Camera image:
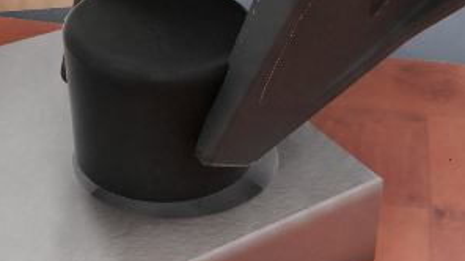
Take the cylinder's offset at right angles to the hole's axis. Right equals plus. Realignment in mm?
2 mm
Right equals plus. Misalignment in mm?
-2 mm
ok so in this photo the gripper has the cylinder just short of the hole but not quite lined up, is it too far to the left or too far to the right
too far to the left
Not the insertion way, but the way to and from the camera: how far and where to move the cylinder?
1 mm farther from the camera
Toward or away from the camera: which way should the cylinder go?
Away from the camera
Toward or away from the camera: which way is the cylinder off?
Toward the camera
